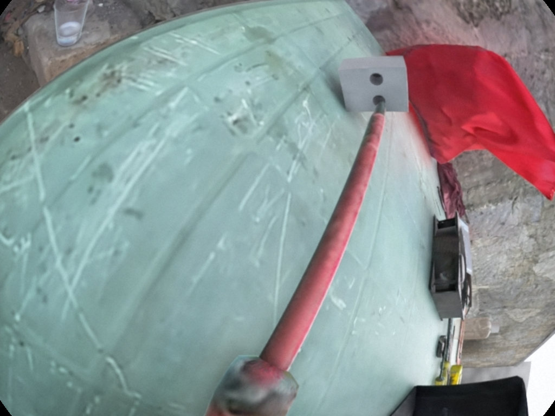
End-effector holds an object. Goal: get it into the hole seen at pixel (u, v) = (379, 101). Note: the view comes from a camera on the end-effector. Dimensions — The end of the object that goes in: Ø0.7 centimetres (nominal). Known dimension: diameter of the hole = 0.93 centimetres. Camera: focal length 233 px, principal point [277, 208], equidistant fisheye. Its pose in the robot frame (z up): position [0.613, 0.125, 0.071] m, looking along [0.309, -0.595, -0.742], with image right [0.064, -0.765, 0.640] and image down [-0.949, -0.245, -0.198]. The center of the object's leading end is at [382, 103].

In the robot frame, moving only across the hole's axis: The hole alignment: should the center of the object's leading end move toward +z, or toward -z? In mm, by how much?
-z, 6.3 mm
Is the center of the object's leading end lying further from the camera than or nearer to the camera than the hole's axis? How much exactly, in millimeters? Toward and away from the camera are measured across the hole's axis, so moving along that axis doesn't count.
nearer, 7.9 mm
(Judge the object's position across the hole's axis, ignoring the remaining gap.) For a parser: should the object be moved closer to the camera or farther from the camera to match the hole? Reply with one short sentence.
It should be moved farther from the camera.
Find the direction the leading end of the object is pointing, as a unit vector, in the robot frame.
[0.88, -0.47, 0.07]
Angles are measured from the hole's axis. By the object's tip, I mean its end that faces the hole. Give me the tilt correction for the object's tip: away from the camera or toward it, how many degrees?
Toward the camera, 1.8°
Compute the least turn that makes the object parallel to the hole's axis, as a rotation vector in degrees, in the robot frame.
[1, 3, 5]
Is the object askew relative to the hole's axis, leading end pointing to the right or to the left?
right
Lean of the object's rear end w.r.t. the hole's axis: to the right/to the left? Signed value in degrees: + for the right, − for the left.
-5.8
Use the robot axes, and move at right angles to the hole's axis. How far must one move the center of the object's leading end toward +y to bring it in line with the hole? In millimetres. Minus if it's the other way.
-4.8
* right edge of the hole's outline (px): [385, 101]
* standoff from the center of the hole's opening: 18.6 mm
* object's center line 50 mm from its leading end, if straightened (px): [379, 152]
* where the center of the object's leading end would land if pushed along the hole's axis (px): [382, 91]
